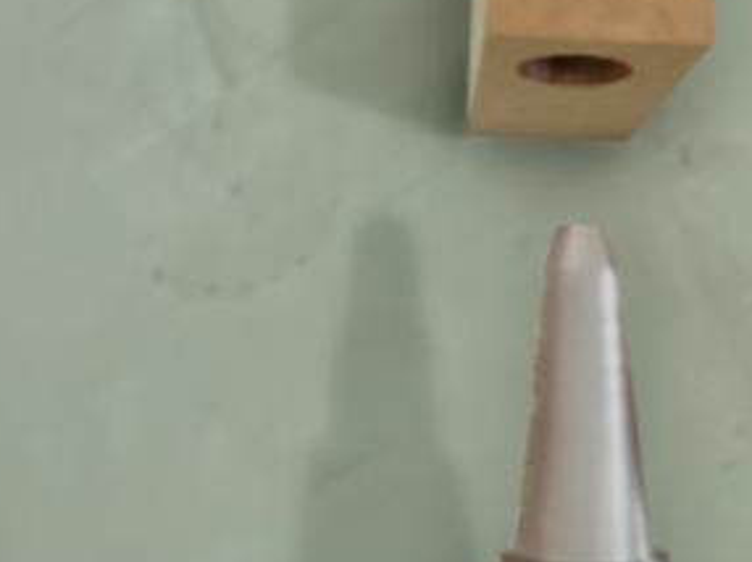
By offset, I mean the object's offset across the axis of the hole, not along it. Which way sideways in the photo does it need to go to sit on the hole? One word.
left

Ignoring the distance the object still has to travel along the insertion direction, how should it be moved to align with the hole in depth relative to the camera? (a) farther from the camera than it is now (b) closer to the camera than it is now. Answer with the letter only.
a

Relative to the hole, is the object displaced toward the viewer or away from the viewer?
Toward the viewer
